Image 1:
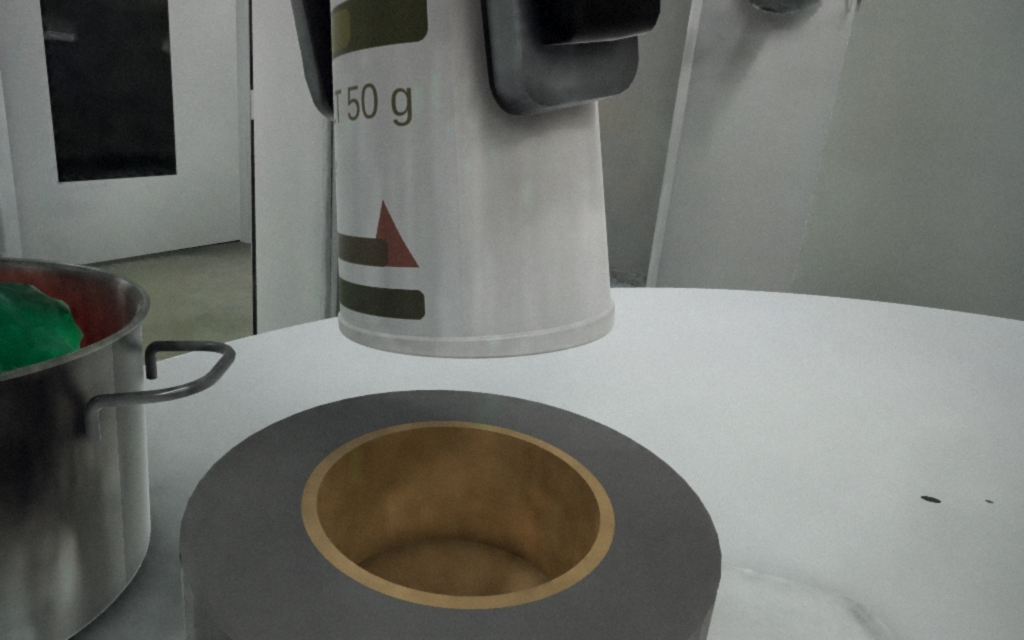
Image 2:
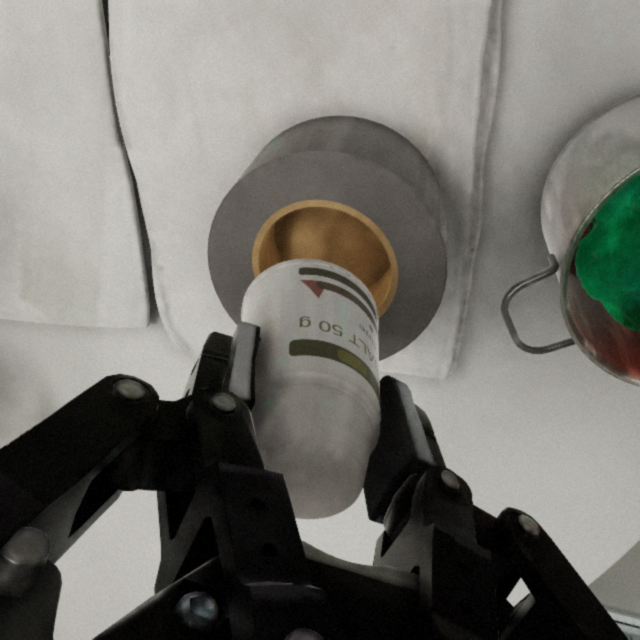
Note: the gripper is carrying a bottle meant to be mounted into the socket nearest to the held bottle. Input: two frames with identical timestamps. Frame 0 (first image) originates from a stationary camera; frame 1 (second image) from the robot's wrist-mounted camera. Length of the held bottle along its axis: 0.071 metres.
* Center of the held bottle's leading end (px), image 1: (477, 320)
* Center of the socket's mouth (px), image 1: (460, 495)
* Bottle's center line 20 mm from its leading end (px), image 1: (474, 194)
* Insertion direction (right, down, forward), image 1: [-0.10, 0.94, 0.32]
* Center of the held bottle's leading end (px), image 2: (310, 318)
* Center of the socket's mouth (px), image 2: (324, 271)
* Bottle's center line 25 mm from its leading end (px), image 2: (308, 367)
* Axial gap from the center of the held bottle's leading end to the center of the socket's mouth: 32 mm
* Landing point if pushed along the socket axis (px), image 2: (324, 273)
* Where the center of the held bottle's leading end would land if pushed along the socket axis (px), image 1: (462, 492)
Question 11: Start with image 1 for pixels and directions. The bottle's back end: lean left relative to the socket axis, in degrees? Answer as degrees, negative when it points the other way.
6
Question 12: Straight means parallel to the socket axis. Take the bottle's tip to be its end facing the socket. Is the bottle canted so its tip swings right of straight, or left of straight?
Right
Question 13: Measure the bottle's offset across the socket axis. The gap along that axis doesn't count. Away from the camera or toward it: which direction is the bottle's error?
Away from the camera.
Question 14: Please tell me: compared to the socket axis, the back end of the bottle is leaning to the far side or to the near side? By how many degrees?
6° to the far side
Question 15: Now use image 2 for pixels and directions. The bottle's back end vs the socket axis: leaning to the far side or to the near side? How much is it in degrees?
1° to the far side
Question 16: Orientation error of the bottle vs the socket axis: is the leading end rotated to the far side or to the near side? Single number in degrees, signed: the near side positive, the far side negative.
1
